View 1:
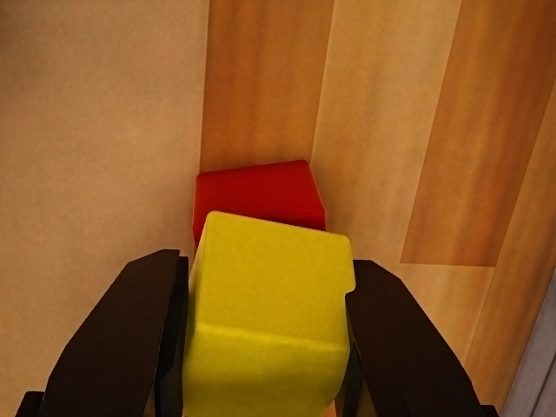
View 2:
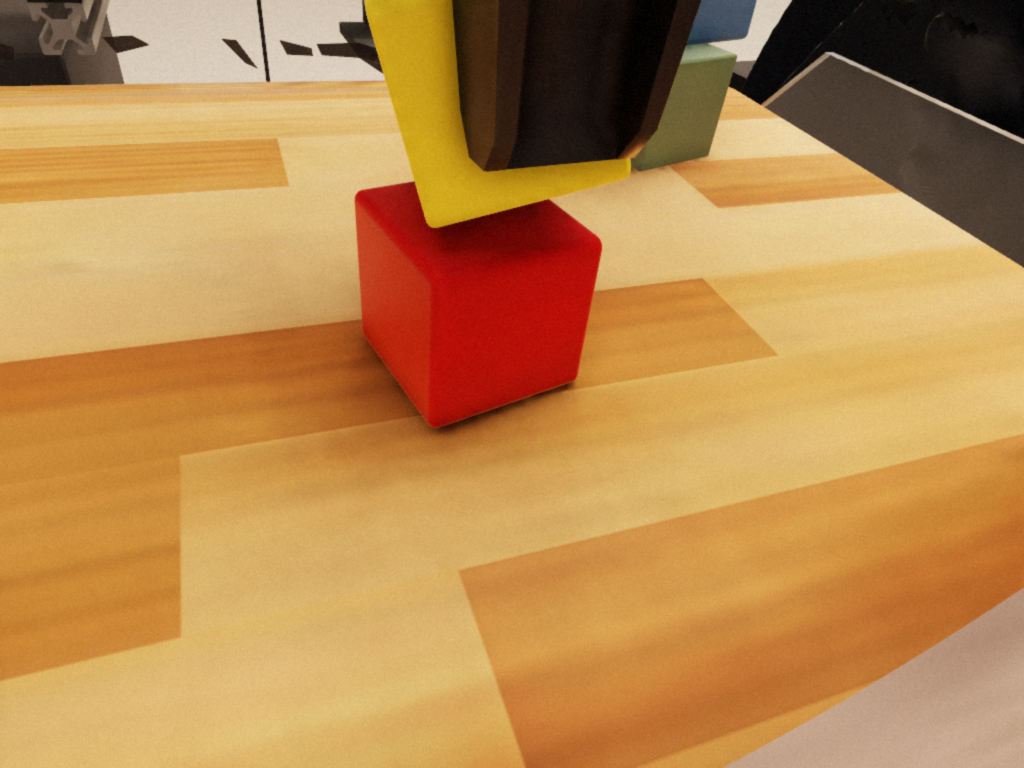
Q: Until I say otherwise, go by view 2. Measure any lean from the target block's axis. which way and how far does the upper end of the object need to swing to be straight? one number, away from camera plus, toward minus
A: +3°
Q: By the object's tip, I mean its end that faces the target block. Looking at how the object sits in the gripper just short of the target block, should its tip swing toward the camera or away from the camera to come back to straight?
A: Its tip should swing 3° toward the camera.
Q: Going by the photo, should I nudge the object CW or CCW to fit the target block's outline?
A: Nudge it 21° CCW.
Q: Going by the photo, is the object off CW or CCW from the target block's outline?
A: It's off 21° CW.
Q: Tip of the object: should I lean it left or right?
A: Left.
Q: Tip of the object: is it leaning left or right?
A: Right.
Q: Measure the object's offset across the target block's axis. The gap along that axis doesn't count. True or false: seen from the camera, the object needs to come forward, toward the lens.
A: True
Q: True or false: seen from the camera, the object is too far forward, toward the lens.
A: False
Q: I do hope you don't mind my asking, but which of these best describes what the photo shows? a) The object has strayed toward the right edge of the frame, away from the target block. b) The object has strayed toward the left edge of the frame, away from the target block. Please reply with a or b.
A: a
